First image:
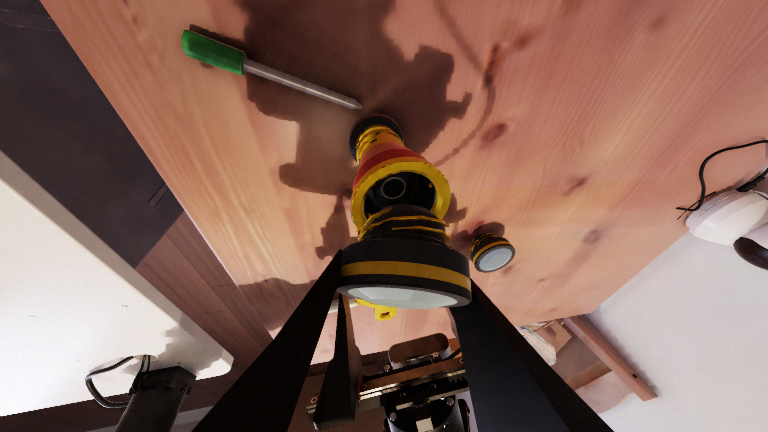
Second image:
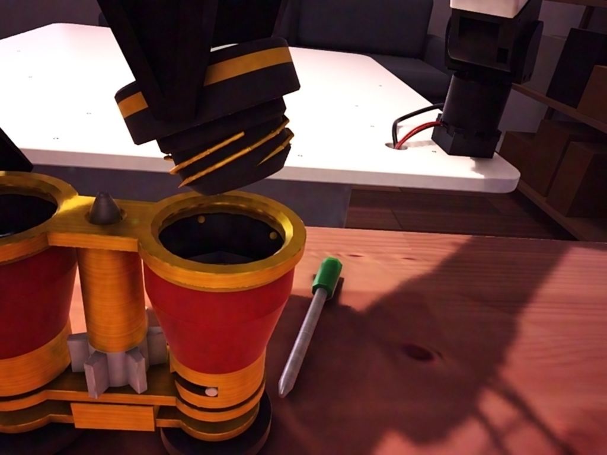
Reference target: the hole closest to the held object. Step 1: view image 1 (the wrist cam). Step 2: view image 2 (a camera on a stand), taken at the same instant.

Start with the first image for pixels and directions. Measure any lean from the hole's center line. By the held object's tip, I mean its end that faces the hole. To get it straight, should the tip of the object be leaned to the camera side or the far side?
Lean it 18° to the far side.
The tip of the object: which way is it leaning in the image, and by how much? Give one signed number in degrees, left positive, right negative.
-22°
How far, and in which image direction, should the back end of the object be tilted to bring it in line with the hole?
22° to the right
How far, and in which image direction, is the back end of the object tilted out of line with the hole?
22° to the left
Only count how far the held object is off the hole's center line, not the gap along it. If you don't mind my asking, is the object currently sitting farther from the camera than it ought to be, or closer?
closer
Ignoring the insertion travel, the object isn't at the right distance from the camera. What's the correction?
Move it farther from the camera.
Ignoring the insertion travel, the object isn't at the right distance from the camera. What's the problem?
It's too close to the camera.
